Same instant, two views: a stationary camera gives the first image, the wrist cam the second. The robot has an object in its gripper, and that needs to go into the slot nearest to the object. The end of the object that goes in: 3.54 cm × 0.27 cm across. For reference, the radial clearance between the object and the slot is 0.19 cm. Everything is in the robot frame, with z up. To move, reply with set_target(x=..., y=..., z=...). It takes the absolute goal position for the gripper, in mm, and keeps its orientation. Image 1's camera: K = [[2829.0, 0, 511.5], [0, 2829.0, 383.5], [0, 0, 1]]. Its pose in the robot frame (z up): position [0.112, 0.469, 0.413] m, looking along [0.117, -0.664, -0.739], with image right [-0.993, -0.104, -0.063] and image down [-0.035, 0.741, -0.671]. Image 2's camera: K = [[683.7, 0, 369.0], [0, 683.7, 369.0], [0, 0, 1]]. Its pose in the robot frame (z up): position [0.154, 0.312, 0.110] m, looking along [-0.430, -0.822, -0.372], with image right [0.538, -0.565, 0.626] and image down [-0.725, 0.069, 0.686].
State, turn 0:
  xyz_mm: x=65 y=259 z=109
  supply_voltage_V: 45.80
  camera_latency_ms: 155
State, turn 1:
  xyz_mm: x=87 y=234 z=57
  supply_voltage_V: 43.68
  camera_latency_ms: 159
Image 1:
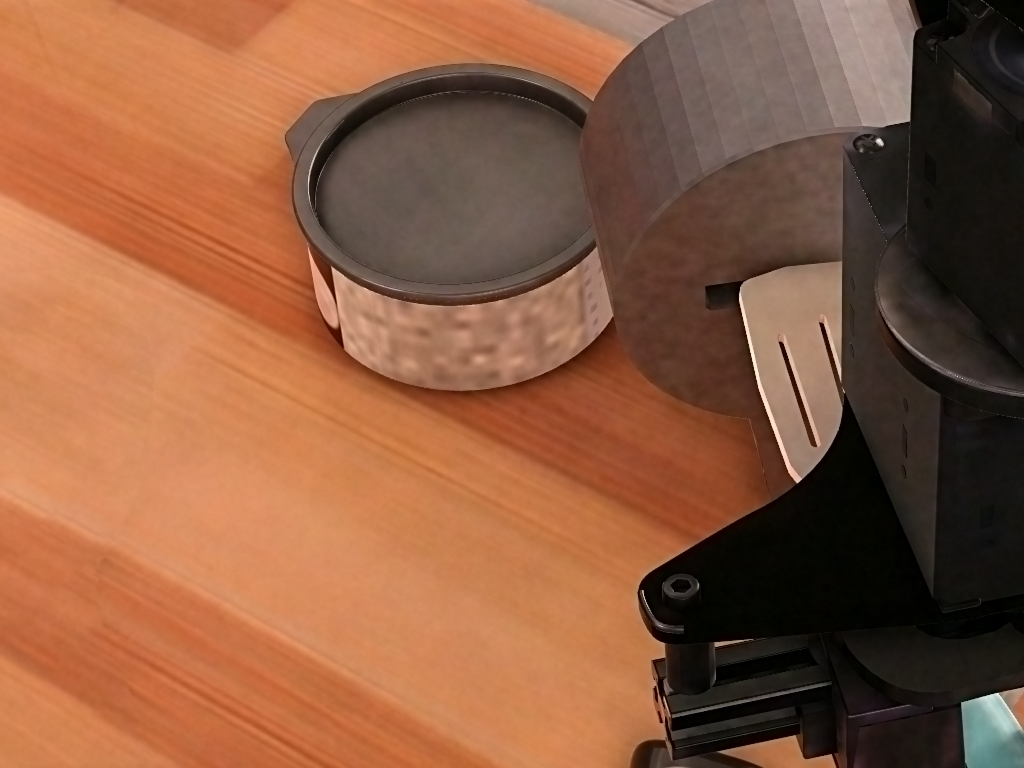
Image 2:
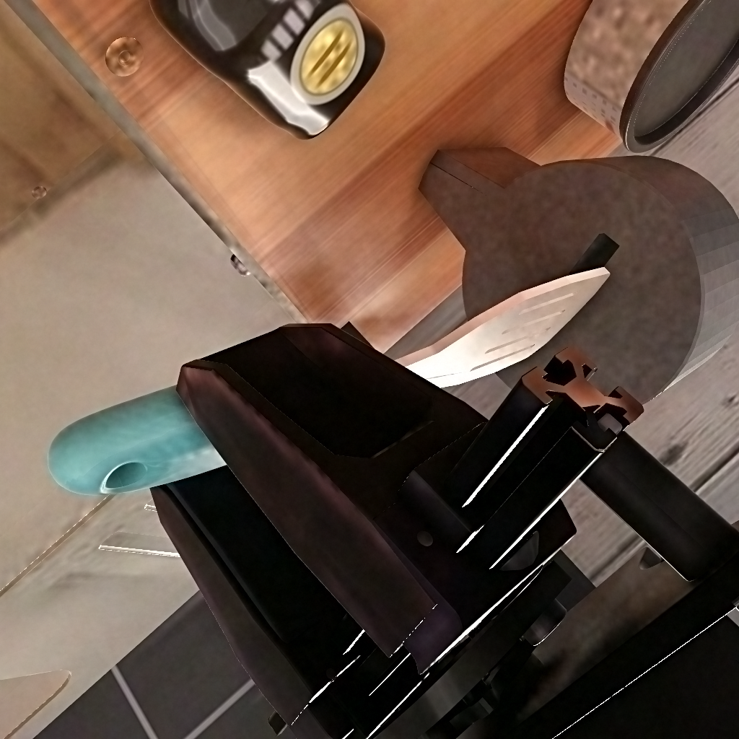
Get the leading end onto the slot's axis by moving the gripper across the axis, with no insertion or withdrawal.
set_target(x=89, y=235, z=53)

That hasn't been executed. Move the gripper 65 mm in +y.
set_target(x=87, y=299, z=57)
